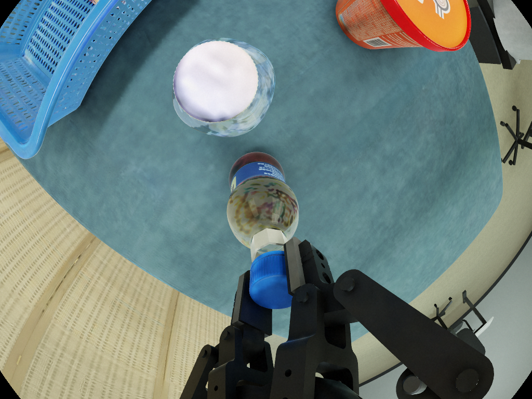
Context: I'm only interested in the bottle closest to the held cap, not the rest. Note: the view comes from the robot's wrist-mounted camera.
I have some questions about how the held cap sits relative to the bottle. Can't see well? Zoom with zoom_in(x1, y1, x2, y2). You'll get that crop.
zoom_in(220, 220, 320, 320)
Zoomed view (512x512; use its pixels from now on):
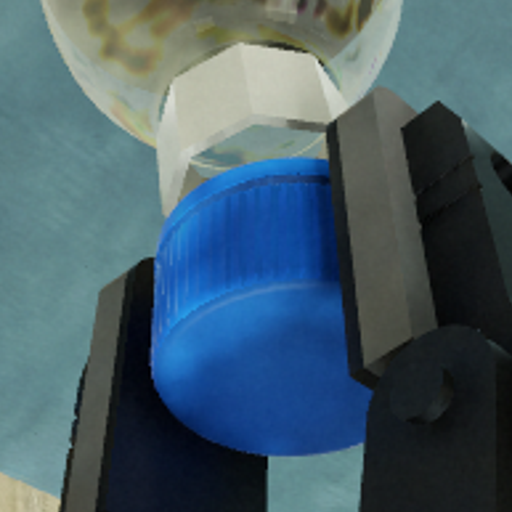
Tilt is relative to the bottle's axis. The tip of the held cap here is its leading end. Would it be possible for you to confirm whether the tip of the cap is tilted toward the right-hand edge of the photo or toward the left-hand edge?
It is tilted toward the right-hand edge.
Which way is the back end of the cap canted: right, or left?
It's canted left.
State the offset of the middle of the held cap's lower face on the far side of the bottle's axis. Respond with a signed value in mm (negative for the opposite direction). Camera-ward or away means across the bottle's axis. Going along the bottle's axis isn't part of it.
1
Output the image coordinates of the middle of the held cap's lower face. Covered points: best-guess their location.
[292, 259]
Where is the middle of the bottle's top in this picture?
[266, 195]
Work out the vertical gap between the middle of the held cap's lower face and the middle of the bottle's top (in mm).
11 mm
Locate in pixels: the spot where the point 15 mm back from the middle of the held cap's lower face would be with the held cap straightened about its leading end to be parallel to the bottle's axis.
[313, 358]
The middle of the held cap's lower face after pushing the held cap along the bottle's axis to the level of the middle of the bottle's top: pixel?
[278, 196]
